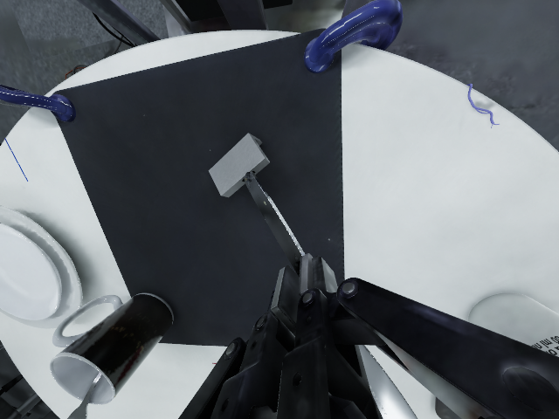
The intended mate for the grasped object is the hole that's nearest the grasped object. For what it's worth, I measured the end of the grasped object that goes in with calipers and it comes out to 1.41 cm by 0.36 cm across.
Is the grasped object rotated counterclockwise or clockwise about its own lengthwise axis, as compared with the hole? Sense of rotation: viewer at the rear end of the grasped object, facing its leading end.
Counterclockwise
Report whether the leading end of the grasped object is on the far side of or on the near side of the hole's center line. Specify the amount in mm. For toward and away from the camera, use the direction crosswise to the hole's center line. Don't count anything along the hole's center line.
Near side, 6.7 mm
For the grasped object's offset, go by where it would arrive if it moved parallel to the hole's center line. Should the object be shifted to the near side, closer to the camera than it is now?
No
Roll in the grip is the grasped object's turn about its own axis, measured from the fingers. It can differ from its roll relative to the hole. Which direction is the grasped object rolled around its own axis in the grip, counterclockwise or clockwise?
Counterclockwise
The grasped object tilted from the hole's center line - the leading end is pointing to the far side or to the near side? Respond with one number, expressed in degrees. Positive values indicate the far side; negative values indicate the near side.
1
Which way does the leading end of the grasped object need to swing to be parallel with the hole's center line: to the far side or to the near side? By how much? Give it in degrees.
Near side, 1°
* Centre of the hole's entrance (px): [248, 176]
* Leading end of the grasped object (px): [247, 174]
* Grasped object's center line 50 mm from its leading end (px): [274, 219]
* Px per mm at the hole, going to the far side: 0.6
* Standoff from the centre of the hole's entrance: 1.4 mm
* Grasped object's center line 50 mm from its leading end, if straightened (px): [274, 220]
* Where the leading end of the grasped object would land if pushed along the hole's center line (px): [246, 173]
